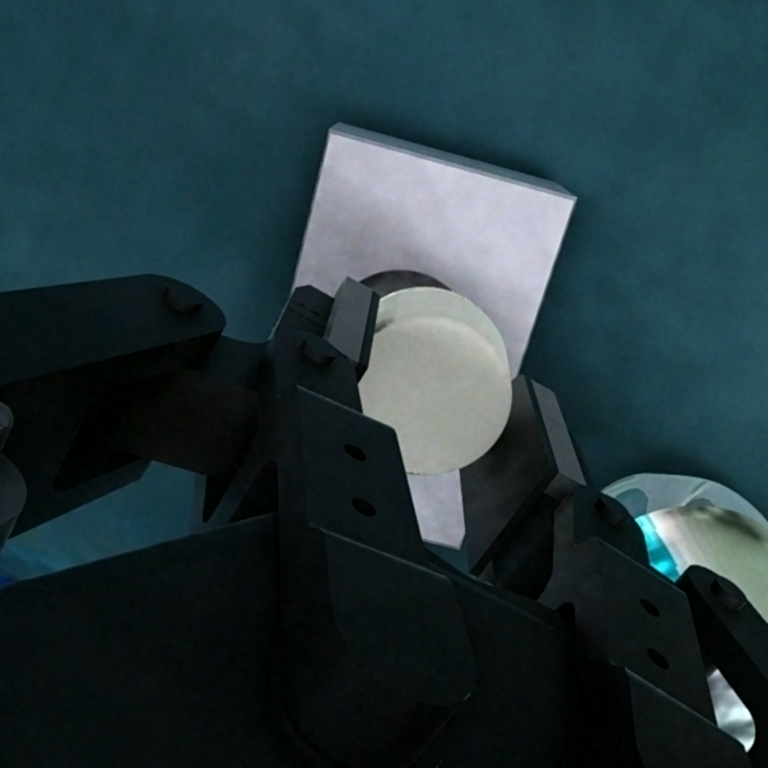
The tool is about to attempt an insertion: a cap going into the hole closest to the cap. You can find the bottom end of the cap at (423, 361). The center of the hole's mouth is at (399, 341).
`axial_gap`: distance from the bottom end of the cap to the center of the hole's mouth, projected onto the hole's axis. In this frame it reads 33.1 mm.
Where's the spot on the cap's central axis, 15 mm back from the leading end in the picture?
(424, 392)

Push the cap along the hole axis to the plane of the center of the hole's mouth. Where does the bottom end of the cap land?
(420, 317)

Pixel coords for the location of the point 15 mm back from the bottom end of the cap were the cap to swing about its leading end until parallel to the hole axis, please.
(425, 387)

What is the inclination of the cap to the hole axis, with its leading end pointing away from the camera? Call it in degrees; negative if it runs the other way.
-3

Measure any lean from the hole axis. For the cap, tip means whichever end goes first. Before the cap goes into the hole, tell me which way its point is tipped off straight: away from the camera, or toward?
Toward

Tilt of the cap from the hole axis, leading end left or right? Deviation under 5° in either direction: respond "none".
none

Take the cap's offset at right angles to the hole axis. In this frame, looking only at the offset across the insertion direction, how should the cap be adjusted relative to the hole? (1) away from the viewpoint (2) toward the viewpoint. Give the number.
1

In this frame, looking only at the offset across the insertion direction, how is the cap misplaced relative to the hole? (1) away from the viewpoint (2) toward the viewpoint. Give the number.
2

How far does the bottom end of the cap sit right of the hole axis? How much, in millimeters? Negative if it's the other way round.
+4.9

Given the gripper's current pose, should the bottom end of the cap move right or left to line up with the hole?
left
